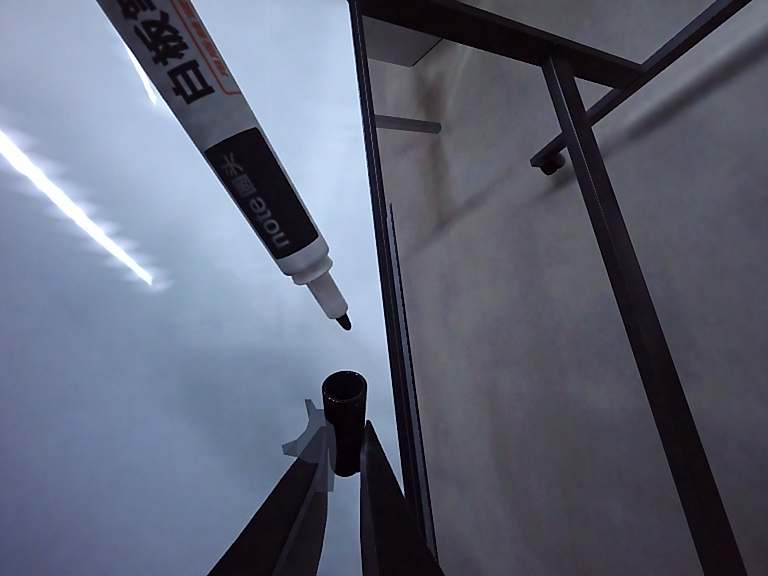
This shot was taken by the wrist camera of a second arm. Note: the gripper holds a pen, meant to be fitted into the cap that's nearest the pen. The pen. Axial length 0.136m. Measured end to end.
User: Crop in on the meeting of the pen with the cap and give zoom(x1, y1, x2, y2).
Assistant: zoom(260, 280, 440, 460)
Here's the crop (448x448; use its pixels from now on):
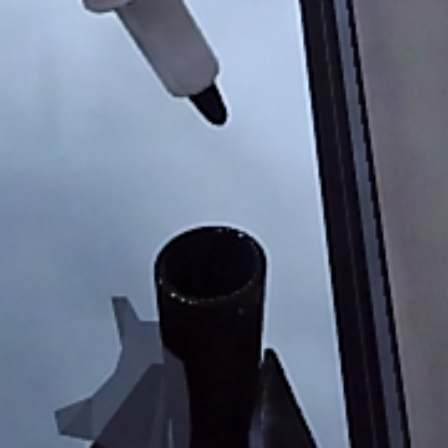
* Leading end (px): (222, 123)
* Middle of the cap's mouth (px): (211, 262)
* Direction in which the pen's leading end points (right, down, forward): [0.40, 0.80, 0.45]
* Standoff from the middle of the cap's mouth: 15 mm
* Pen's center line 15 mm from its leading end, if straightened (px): (222, 19)
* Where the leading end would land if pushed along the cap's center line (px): (222, 212)
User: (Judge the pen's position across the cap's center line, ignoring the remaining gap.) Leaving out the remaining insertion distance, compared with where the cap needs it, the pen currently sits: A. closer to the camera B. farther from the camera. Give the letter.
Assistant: B
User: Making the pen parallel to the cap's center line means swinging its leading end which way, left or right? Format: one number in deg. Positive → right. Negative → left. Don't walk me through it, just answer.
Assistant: -27
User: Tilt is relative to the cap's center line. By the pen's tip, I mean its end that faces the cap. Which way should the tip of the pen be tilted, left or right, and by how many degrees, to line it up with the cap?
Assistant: Left, 27 degrees
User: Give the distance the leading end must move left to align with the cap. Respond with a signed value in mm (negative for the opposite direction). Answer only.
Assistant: 2
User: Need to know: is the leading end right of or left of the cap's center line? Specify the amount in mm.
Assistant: Right, 2 mm
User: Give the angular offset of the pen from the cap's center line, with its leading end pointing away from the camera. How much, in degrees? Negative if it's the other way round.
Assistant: 1
